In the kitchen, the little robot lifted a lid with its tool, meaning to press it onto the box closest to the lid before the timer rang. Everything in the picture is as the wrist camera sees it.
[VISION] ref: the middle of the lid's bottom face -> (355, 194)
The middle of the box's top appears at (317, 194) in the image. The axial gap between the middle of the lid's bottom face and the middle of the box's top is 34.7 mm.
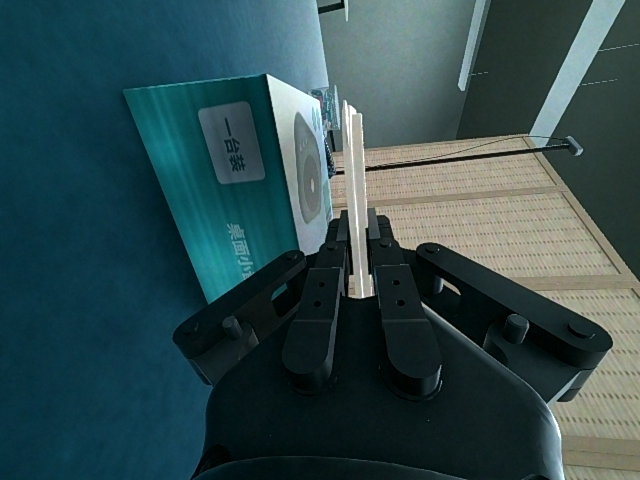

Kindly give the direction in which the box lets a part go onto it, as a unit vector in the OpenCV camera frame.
[-0.98, 0.06, 0.19]
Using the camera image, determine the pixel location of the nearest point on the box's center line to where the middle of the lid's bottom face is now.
(355, 190)
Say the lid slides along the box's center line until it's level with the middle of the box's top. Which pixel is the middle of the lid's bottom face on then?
(314, 198)
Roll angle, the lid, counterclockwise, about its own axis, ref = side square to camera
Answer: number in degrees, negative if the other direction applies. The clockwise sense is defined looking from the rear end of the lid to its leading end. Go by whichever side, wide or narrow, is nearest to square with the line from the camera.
15.6
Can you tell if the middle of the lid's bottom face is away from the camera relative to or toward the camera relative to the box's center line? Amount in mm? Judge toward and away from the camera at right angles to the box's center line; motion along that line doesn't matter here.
Can't tell exactly from this view: somewhere between 18 mm toward and 2 mm away. I'd look again from closer, or from another side.
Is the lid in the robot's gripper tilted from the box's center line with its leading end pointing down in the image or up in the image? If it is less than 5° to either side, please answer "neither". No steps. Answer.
neither
